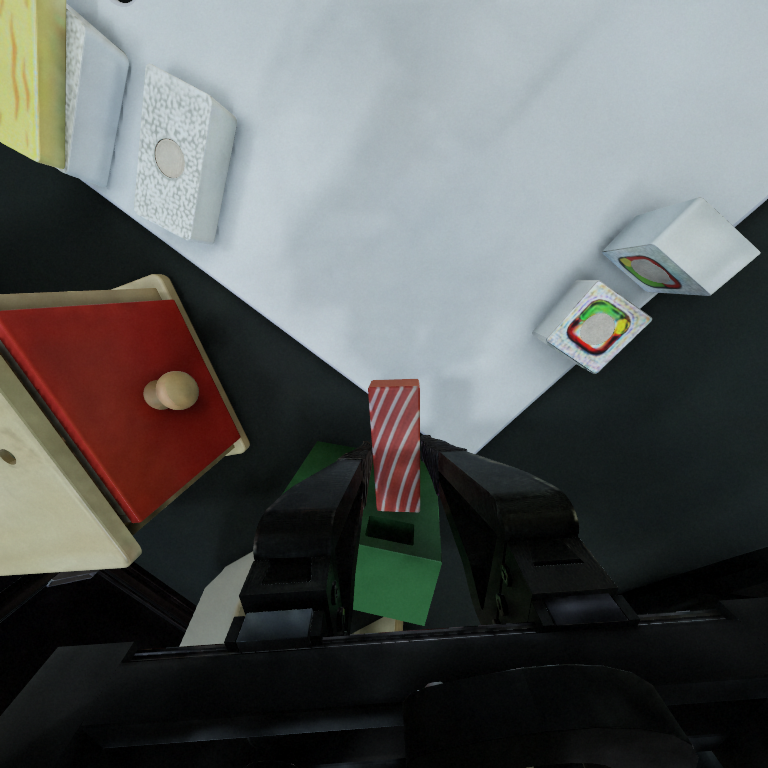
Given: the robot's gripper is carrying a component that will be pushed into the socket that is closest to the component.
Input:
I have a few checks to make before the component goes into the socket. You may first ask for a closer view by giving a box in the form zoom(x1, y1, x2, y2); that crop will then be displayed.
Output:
zoom(330, 360, 550, 580)
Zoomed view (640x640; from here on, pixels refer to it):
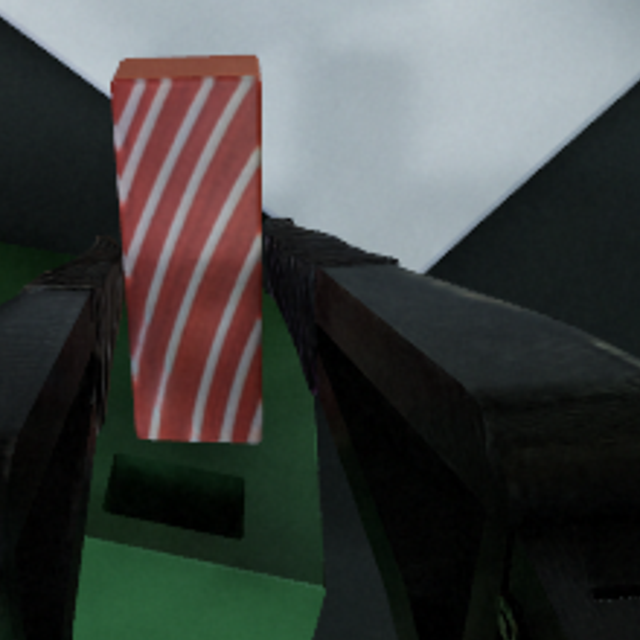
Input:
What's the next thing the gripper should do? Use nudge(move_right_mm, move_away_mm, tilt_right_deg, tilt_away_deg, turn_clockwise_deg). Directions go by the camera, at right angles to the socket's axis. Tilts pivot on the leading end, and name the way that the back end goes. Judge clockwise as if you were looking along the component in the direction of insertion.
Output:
nudge(-2.3, -4.2, 10, 0, 2)
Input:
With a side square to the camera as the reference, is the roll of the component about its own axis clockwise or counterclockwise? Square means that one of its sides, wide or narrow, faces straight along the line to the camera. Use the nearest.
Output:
Clockwise
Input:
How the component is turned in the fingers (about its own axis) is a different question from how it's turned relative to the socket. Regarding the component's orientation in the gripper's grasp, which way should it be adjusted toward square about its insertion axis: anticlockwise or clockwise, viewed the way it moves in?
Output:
Anticlockwise
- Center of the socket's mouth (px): [175, 494]
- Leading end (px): [200, 421]
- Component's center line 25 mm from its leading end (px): [195, 316]
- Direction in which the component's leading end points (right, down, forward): [0.05, 0.94, 0.34]
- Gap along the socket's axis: 15.5 mm
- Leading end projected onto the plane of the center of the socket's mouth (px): [190, 479]
